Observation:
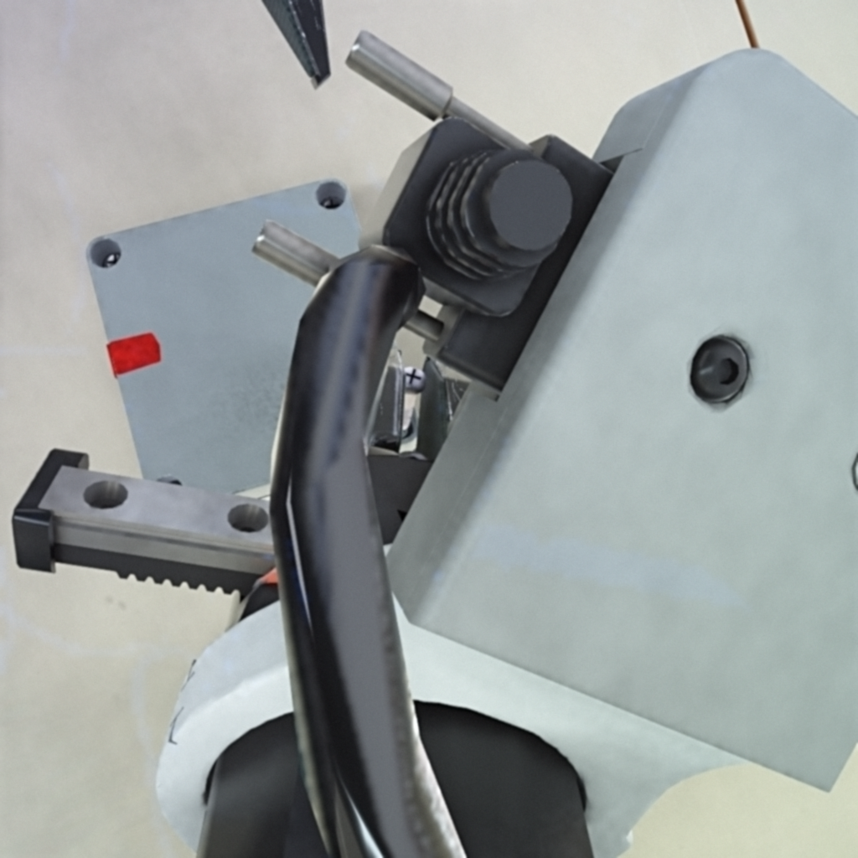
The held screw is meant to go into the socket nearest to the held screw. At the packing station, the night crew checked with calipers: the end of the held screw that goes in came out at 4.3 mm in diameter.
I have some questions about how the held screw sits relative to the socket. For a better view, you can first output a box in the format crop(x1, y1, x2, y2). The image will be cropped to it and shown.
crop(350, 350, 470, 470)
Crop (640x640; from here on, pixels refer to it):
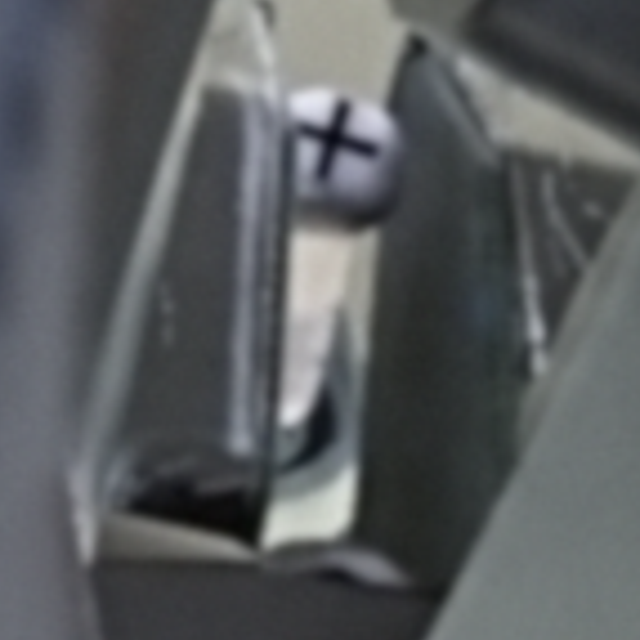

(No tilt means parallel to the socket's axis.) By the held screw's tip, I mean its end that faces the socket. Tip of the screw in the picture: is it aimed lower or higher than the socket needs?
lower

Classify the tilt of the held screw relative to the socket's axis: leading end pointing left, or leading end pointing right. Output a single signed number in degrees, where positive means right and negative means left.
-5

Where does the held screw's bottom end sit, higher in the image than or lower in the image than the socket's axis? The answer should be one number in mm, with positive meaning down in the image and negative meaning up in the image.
0
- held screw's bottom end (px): (270, 396)
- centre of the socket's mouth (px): (266, 396)
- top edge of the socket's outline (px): (267, 315)
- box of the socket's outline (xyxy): [186, 315, 346, 477]
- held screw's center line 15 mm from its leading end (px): (308, 241)
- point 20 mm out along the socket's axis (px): (278, 328)
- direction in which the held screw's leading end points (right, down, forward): [-0.15, 0.48, 0.87]

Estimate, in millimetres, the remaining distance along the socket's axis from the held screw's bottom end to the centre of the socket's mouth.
Unclear when looking along the axis: probably 0 to 12 mm. A look from the side would help.
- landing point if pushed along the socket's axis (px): (268, 405)
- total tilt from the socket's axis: 21 degrees
